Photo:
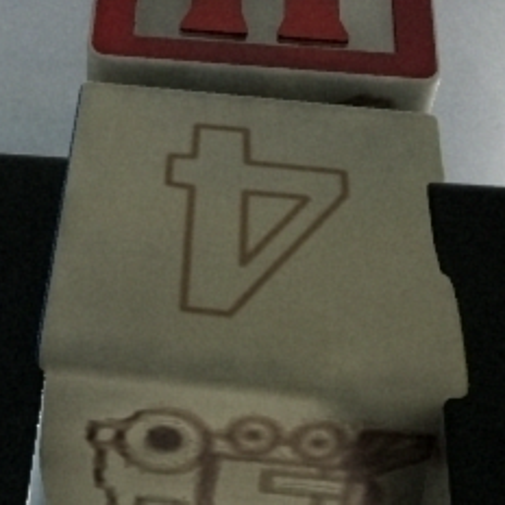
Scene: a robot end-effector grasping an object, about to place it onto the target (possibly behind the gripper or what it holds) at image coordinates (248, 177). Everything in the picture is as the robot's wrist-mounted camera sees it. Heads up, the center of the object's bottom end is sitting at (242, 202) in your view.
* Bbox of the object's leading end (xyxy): [73, 71, 438, 317]
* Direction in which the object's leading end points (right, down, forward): [0.09, -0.63, 0.77]
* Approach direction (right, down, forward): [0.08, -0.72, 0.69]
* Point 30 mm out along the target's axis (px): (239, 495)
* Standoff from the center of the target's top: 3 mm
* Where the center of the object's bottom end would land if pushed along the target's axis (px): (243, 176)
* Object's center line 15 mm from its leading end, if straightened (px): (238, 352)
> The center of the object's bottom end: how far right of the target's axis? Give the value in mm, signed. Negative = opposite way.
0
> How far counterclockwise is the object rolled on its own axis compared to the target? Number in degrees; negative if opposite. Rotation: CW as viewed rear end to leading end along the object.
-0.6
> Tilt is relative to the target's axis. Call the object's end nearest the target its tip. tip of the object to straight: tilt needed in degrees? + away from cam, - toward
-7.5°
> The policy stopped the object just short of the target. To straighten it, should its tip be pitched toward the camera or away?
Its tip should be pitched toward the camera.
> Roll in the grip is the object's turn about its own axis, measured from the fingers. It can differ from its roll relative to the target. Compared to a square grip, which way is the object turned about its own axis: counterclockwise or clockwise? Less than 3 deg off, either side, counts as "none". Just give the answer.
none
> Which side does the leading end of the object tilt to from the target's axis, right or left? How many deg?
Right, 0.2 deg
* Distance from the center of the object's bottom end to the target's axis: 0 mm
